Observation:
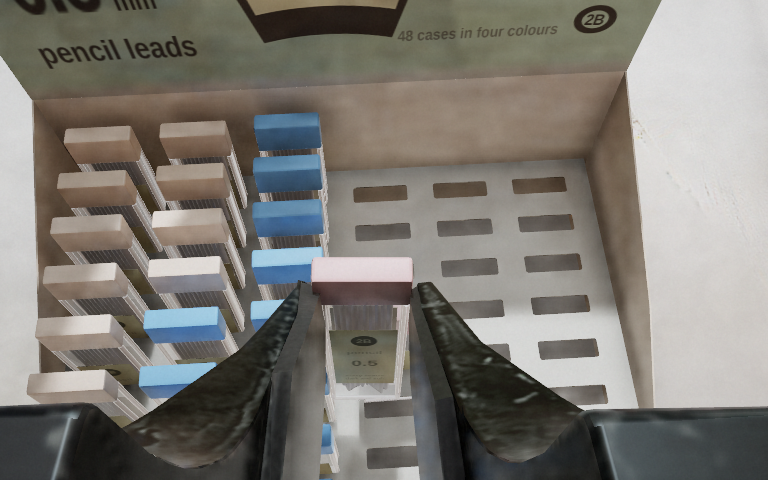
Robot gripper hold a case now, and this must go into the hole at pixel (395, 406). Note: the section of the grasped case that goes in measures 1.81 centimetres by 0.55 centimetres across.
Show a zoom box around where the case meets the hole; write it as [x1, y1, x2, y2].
[320, 250, 520, 450]
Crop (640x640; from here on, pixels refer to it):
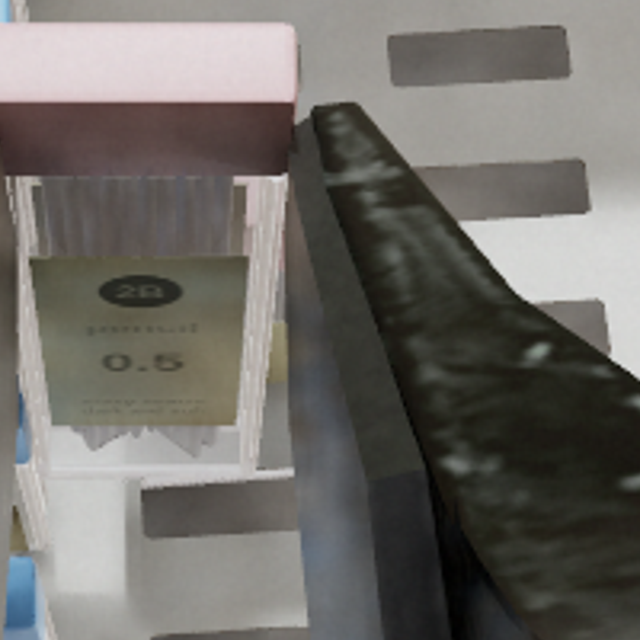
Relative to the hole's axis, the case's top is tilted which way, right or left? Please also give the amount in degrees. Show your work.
Bottom at (145, 448)
50 mm back along its center line: (139, 218)
If it were straight, that would be at (130, 231)
The difference has a component of 8.2 px right
At about 15.55 px/mm, that's 8.2 / 15.55 = 0.5 mm
Its top leans asin(0.5 / 50) = 1° that way, so its bottom points left
So: 1° right
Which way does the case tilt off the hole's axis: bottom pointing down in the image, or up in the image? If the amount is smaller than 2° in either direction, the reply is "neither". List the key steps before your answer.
Bottom at (145, 448)
50 mm back along its center line: (139, 218)
If it were straight, that would be at (130, 231)
The difference has a component of 13.9 px up in the image
At about 14.61 px/mm, that's 13.9 / 14.61 = 1.0 mm
Its top leans asin(1.0 / 50) = 1° that way, so its bottom points down in the image
So: neither
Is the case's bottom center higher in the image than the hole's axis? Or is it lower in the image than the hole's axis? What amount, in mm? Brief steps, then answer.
Bottom at (145, 448), hole at (240, 501)
Gap along the axis ≈ 18.6 mm
Pushed straight in, it lands at (149, 506)
Its miss has a component of 4.4 px down in the image
Scale that way ≈ 11.13 px/mm
Offset = 4.4 / 11.13 = 0.4 mm
So: 0.4 mm lower
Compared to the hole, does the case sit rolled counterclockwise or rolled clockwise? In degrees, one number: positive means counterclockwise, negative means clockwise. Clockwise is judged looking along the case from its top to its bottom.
-3
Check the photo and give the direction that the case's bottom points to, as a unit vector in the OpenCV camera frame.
[-0.01, 0.47, 0.88]
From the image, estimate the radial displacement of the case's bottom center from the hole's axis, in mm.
8.1
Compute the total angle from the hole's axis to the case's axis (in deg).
1
